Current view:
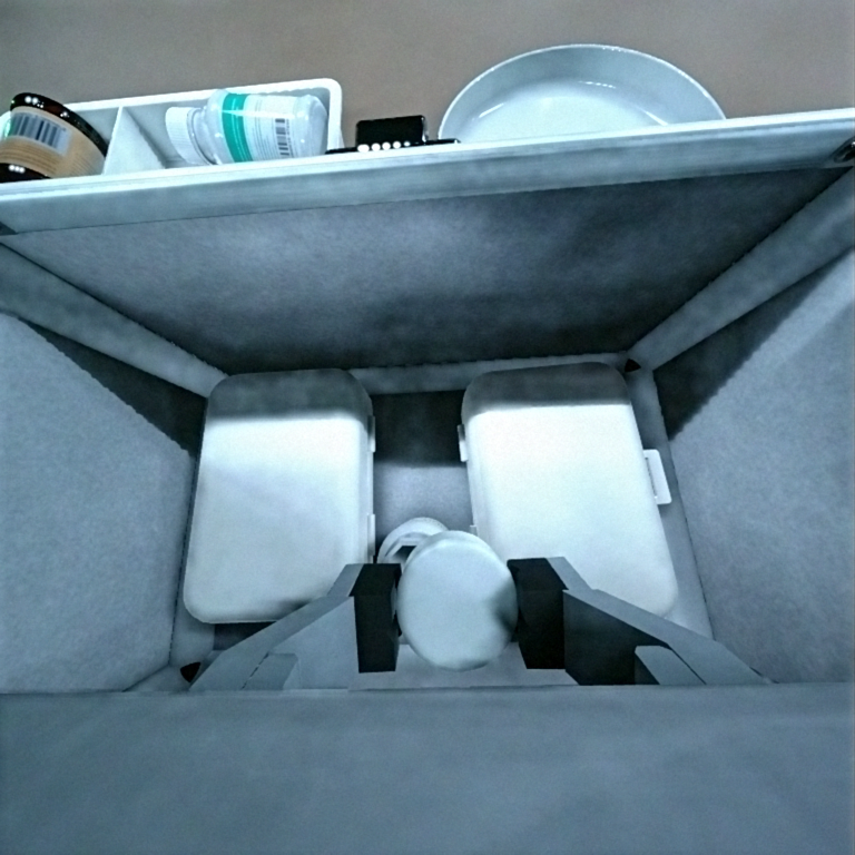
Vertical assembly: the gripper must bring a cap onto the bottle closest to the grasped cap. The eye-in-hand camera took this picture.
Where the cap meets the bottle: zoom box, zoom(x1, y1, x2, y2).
zoom(330, 480, 580, 730)
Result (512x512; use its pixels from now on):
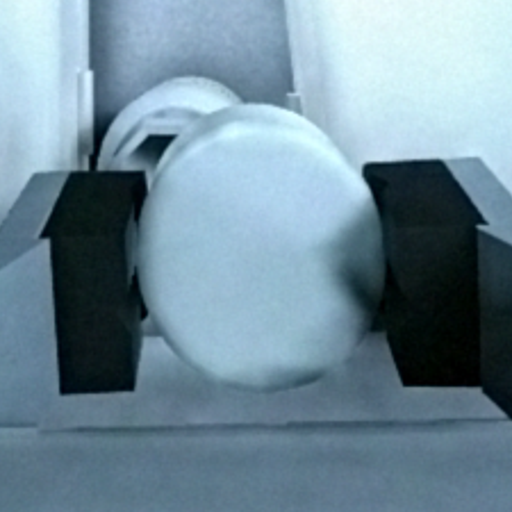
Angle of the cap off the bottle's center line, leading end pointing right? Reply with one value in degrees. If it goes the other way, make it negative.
-2
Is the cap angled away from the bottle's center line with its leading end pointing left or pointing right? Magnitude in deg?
left, 2°
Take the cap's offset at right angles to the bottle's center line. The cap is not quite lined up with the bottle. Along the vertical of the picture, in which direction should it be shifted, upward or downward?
Downward
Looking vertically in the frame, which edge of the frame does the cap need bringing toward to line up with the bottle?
The bottom edge
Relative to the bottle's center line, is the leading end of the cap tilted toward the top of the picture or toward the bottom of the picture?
up
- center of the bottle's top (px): (171, 197)
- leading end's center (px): (253, 214)
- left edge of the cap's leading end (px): (146, 214)
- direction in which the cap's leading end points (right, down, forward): [0.02, 0.19, 0.98]
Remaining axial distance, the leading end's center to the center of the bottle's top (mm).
Can't tell exactly when looking along the axis: about 14 to 27 mm. A look from the side would help.
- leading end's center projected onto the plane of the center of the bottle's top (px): (249, 185)
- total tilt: 3°
